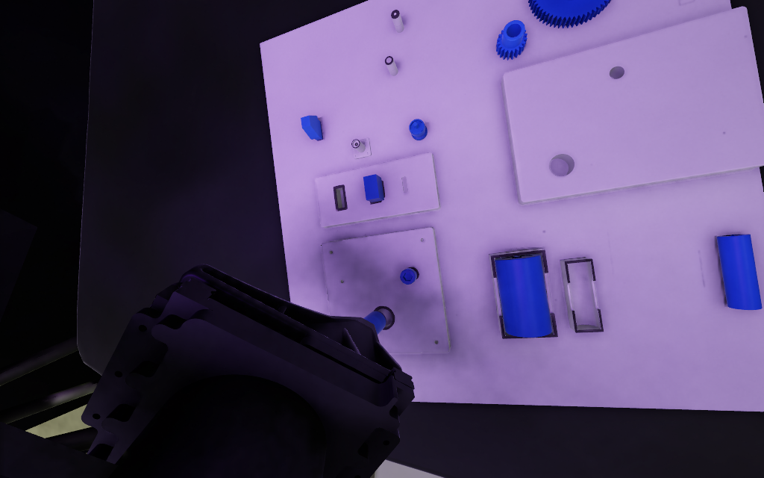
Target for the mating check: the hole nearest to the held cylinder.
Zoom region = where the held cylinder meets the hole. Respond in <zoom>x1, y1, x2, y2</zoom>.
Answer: <zoom>340, 270, 440, 370</zoom>
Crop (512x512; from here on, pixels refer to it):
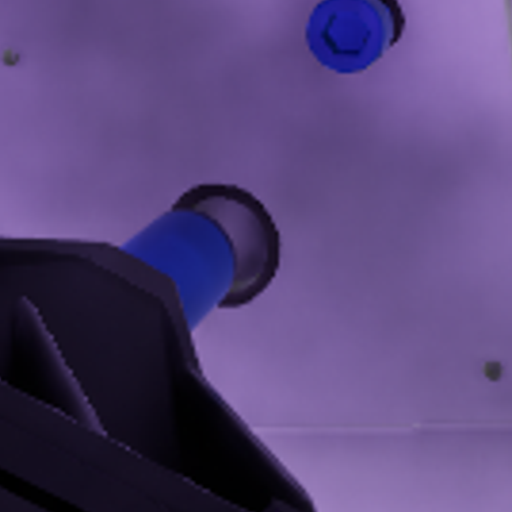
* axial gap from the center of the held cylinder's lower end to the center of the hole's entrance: 32.9 mm
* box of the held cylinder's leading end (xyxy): [141, 207, 237, 309]
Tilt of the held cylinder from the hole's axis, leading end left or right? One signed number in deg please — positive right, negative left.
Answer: 1
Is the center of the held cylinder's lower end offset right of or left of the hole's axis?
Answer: right
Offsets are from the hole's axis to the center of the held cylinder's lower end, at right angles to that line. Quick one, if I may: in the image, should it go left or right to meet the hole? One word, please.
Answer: left
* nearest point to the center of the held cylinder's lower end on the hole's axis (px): [163, 301]
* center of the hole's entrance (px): [221, 245]
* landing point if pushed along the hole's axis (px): [244, 207]
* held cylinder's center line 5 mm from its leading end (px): [178, 268]
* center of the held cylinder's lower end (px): [188, 258]
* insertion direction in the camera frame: [0.29, -0.01, 0.96]
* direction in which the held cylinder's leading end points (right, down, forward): [0.31, -0.02, 0.95]
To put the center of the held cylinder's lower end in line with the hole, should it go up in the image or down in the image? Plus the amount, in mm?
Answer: down, 7.1 mm
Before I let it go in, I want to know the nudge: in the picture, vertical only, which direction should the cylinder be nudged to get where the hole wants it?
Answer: Down
